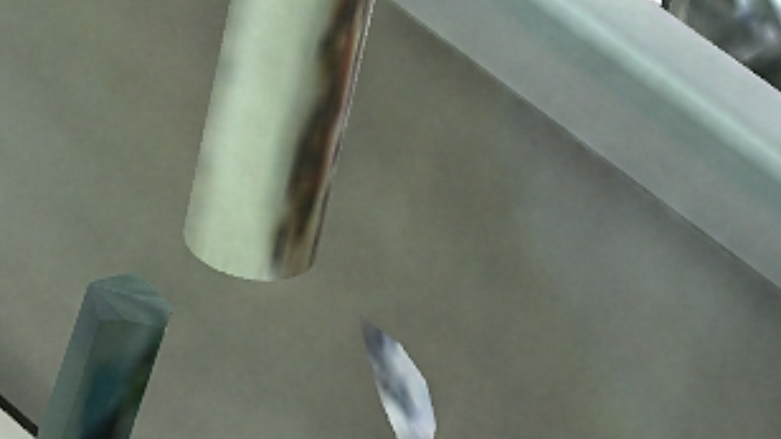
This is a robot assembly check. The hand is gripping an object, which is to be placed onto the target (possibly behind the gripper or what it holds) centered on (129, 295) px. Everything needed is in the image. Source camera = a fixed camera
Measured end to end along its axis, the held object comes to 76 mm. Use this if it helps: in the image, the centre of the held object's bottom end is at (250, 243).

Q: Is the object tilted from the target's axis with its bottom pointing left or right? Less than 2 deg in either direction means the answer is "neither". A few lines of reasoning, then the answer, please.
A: Bottom at (250, 243)
20 mm back along its center line: (290, 54)
If it were straight, that would be at (307, 61)
The difference has a component of 17.9 px left
At about 11.26 px/mm, that's 17.9 / 11.26 = 1.6 mm
Its back end leans asin(1.6 / 20) = 5° that way, so its bottom points right
Answer: Right
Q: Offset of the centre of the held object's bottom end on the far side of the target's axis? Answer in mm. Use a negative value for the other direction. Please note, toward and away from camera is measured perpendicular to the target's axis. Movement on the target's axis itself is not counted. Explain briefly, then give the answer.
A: Bottom at (250, 243), target at (129, 295)
Gap along the axis ≈ 10.7 mm
Pushed straight on, it lands at (221, 336)
Its miss has a component of 12.8 px to the near side
Scale that way ≈ 5.93 px/mm
Offset = 12.8 / 5.93 = 2.2 mm
Answer: -2.2
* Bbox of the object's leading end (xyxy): [183, 207, 316, 280]
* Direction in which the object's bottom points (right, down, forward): [-0.18, 0.84, 0.51]
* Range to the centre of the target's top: 39.2 cm
